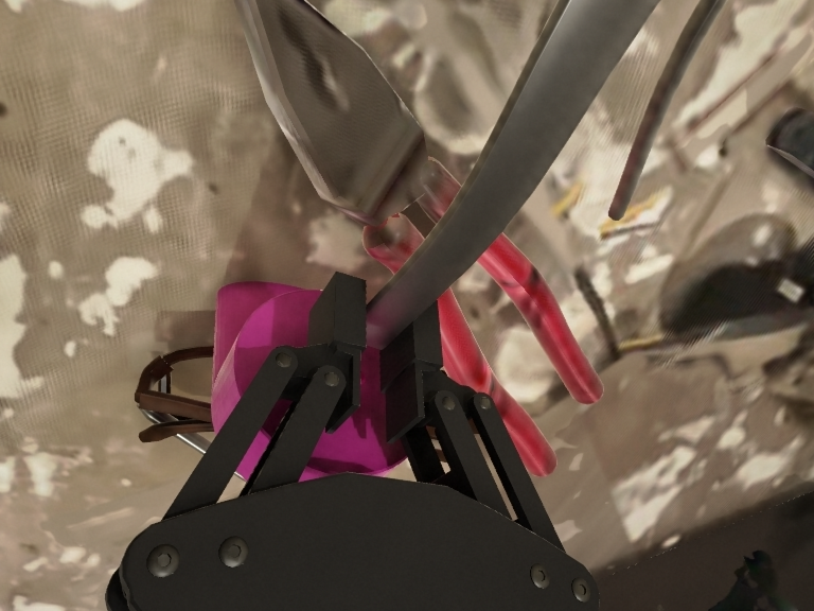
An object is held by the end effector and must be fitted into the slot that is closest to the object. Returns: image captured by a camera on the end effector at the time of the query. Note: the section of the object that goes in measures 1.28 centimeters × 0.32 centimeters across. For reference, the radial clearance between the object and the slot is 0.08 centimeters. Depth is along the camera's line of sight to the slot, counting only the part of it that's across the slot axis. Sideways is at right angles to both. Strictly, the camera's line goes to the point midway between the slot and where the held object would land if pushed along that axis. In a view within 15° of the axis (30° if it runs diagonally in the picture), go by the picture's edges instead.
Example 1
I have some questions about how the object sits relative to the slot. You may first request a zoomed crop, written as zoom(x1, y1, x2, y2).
zoom(260, 220, 470, 430)
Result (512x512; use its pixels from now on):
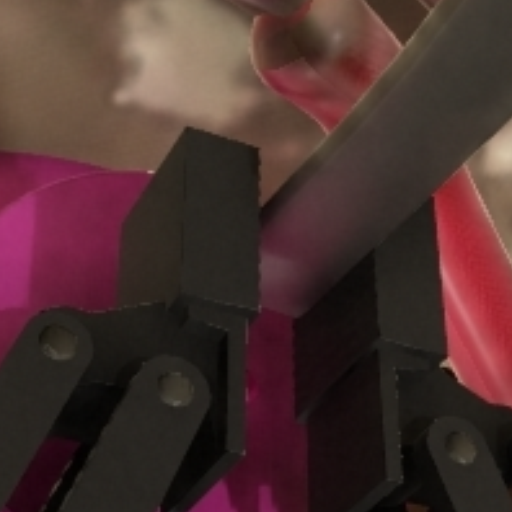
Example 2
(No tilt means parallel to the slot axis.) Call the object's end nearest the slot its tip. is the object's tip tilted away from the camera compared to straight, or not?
yes
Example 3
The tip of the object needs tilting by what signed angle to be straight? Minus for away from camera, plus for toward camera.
+7°
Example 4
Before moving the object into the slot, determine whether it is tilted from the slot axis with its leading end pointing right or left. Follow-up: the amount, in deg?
0°
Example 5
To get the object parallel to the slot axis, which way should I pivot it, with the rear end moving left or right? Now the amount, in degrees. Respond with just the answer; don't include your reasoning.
0°
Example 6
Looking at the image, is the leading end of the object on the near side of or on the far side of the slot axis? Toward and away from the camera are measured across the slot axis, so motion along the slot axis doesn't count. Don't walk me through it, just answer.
Far side
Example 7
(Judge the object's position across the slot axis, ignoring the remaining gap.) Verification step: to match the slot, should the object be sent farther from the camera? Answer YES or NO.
NO
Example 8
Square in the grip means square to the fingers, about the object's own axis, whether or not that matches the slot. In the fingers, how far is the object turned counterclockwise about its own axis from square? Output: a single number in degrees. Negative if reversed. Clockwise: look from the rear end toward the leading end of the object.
-4
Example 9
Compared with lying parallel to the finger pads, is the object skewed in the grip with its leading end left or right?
Right
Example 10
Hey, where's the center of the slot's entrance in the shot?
[197, 374]
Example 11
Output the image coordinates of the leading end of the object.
[254, 294]
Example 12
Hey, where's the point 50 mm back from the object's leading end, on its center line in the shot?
[483, 4]
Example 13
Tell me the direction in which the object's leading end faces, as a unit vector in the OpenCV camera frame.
[-0.42, 0.50, 0.76]
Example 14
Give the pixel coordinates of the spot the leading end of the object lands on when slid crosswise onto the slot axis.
[245, 315]
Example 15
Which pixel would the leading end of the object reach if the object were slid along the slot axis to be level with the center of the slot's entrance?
[207, 354]
